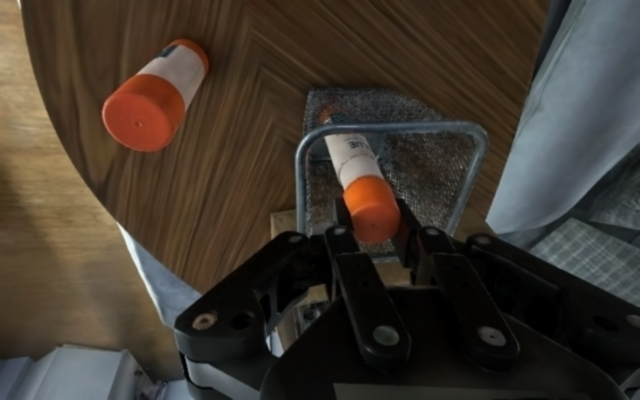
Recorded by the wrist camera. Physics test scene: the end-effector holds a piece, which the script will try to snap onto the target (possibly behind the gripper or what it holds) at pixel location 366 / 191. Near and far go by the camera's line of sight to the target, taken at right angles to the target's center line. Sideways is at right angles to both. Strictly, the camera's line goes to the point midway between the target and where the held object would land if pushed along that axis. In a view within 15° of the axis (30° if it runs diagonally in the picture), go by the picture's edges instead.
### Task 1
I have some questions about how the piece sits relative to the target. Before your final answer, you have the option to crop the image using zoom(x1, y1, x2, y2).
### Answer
zoom(300, 150, 400, 250)
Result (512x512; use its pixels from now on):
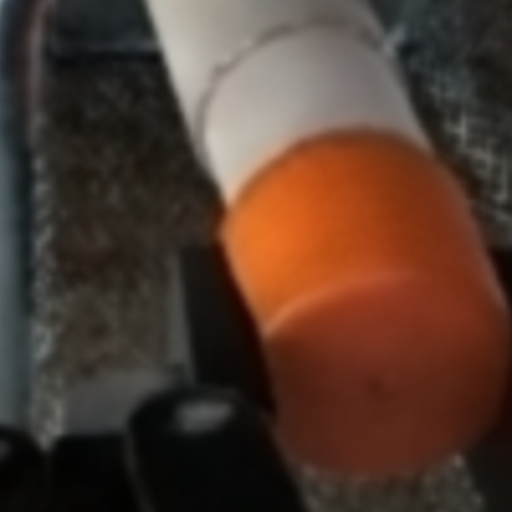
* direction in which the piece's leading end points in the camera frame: [-0.02, -0.58, 0.81]
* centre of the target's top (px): (342, 214)
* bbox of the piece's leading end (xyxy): [218, 132, 469, 338]
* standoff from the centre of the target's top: 3.8 mm
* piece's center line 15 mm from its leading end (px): (366, 324)

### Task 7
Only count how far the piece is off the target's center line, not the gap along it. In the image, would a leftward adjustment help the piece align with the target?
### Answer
No

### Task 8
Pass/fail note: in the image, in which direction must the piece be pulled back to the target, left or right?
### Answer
Right
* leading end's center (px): (344, 240)

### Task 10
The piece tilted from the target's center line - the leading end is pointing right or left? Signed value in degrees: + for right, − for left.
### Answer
5

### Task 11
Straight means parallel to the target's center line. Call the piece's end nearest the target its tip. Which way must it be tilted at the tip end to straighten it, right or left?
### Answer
left
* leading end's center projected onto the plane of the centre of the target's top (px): (335, 219)
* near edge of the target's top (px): (309, 136)
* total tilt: 8°
